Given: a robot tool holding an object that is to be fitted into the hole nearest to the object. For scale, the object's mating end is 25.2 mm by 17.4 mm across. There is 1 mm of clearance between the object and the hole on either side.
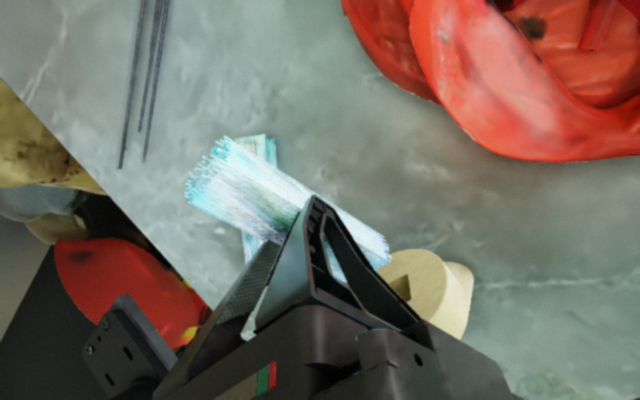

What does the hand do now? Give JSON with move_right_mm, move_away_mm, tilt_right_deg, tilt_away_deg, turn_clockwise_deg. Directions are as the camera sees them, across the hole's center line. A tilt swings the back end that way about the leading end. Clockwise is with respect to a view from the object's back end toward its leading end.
{"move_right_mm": -5.1, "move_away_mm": -2.6, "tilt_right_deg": 15, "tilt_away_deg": 12, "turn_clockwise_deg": 0}

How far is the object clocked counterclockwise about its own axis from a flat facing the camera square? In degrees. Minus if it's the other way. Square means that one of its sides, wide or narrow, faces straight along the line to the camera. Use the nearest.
-36

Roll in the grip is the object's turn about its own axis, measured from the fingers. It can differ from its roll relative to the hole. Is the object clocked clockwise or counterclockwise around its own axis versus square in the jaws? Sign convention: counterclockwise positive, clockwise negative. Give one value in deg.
0
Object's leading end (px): (371, 263)
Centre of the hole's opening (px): (387, 296)
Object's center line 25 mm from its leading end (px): (337, 244)
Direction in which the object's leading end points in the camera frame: [0.72, 0.46, 0.52]
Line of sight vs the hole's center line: 53 degrees
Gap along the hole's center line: 19.8 mm
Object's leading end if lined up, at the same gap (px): (365, 272)
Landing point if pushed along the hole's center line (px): (392, 288)
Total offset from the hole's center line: 5.7 mm
